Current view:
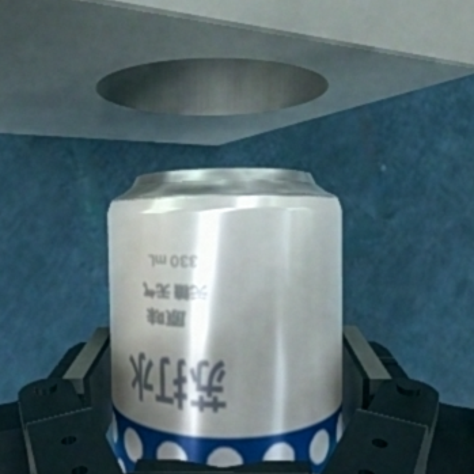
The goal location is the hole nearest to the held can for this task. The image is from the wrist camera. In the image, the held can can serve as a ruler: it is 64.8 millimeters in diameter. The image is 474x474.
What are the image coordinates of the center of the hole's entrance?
(211, 93)
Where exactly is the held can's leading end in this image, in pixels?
(223, 176)
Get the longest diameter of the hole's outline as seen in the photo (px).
233 px
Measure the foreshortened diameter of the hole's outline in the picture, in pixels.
57 px
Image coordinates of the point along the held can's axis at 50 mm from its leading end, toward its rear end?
(225, 350)
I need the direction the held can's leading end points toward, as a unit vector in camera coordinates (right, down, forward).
[-0.01, -1.00, -0.05]
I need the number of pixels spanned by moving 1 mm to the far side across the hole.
0.8
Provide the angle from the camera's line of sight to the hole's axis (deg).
76.7°
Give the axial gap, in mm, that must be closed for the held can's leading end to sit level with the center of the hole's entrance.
25 mm
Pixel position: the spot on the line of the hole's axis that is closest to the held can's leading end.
(212, 178)
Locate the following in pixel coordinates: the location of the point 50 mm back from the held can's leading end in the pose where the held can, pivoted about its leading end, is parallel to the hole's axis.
(223, 349)
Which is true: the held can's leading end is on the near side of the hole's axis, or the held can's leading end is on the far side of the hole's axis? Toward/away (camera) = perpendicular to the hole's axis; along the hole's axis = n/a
near side
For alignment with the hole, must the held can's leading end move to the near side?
no
